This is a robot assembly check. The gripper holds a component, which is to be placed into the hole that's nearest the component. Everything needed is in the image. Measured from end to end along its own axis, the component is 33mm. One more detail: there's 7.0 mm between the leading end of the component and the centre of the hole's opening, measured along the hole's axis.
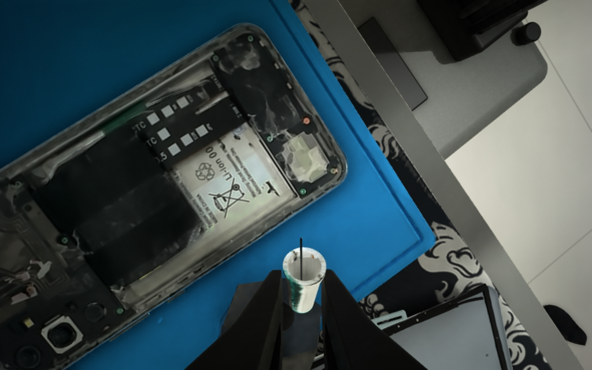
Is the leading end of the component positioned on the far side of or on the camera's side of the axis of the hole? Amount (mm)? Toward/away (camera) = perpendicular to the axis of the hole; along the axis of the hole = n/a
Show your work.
Leading end at (301, 302), hole at (275, 314)
Gap along the axis ≈ 7.0 mm
Pushed straight in, it lands at (296, 317)
Its miss has a component of 4.1 px away from the camera
Scale that way ≈ 2.52 px/mm
Offset = 4.1 / 2.52 = 1.6 mm
Answer: far side, 1.6 mm

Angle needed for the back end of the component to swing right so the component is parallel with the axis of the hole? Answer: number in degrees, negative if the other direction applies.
7

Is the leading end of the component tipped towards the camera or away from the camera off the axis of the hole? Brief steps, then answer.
If it were straight, the component would be seen about 43° from end-on
It's seen about 27° from end-on
Its back end leans 43 - 27 = 16° towards the camera, so its leading end points away from the camera
Answer: away
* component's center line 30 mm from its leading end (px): (305, 247)
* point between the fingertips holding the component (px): (301, 285)
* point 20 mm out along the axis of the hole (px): (287, 269)
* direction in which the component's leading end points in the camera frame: [-0.02, 0.69, 0.72]
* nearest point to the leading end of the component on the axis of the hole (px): (279, 299)
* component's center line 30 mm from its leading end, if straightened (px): (324, 228)
